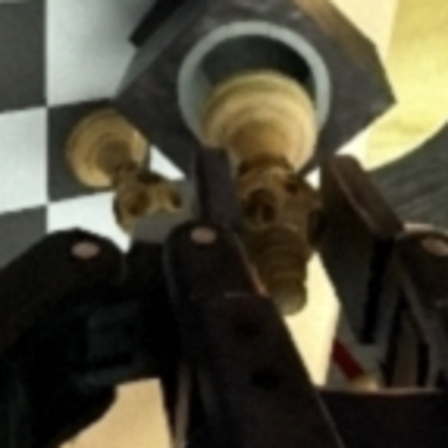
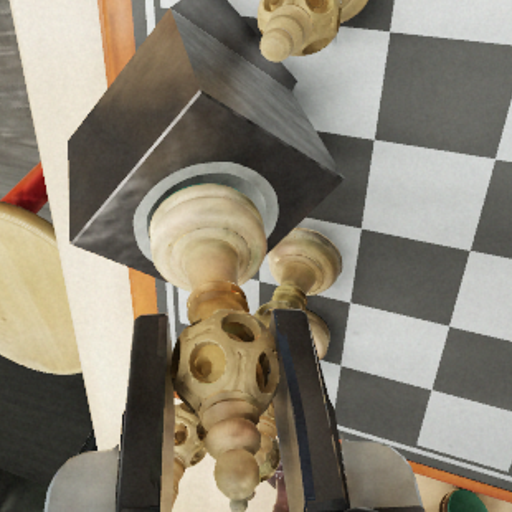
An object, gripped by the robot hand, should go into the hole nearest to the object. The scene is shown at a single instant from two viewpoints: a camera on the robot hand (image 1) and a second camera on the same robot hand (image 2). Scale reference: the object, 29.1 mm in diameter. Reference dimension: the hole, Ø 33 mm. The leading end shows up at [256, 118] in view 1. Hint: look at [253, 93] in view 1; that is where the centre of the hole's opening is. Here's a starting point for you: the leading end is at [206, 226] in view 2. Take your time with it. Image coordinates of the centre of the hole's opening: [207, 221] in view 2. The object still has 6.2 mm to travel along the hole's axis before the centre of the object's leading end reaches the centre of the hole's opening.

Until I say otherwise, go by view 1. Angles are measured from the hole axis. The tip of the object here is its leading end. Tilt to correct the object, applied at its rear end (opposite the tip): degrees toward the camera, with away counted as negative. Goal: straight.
5°

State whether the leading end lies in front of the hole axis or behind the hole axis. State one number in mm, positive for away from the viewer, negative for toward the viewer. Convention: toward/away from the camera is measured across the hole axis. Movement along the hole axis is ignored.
4

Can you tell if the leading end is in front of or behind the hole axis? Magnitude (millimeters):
behind, 4 mm

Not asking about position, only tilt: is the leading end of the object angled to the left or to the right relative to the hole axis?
left
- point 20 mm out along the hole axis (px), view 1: [250, 124]
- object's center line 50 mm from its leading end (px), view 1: [280, 237]
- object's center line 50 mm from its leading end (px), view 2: [223, 394]
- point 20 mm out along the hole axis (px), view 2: [223, 276]
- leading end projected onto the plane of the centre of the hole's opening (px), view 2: [201, 210]
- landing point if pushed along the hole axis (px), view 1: [256, 108]

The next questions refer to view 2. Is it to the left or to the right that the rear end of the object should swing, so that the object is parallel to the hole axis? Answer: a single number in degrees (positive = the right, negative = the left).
6

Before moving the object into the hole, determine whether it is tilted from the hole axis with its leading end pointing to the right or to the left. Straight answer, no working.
right

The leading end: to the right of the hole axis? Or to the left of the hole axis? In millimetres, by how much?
left, 1 mm
